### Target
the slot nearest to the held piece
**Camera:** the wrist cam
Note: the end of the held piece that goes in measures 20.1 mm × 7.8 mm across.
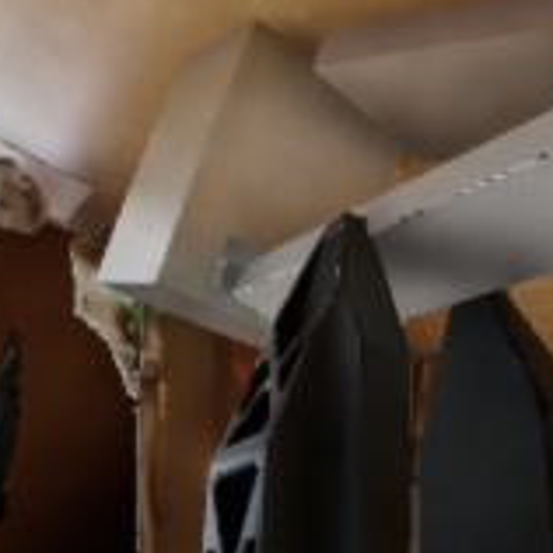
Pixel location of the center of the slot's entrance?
(266, 279)
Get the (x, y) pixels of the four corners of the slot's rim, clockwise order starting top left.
(228, 235), (316, 276), (303, 321), (212, 282)
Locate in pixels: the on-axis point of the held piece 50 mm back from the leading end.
(433, 248)
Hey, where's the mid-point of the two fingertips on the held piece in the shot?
(410, 242)
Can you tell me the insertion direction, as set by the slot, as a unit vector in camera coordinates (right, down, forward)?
[-0.68, 0.08, 0.73]
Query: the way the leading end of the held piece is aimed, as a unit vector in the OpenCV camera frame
[-0.63, 0.28, 0.72]
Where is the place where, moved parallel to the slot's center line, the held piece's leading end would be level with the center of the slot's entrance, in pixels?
(274, 305)
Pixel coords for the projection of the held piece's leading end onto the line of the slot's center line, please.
(271, 279)
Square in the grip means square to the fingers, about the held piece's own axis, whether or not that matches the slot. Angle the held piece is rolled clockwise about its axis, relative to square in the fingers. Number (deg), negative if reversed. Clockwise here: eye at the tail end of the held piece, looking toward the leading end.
14
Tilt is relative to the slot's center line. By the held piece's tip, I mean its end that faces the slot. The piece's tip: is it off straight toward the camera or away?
Away, by 3°.
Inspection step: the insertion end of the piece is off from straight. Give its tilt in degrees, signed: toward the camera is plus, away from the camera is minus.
-3°
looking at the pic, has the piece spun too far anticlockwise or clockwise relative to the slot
clockwise
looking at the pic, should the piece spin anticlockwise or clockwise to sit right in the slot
anticlockwise
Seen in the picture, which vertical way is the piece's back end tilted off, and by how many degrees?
Up, 11°
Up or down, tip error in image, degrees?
Down 11°
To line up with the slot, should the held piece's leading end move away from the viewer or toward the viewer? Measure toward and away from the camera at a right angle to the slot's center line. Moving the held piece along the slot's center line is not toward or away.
Toward
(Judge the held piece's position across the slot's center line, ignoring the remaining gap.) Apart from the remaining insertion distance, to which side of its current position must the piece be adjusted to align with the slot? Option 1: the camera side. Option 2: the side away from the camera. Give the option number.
1
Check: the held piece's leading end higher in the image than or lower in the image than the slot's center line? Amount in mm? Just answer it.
Lower, 5.1 mm
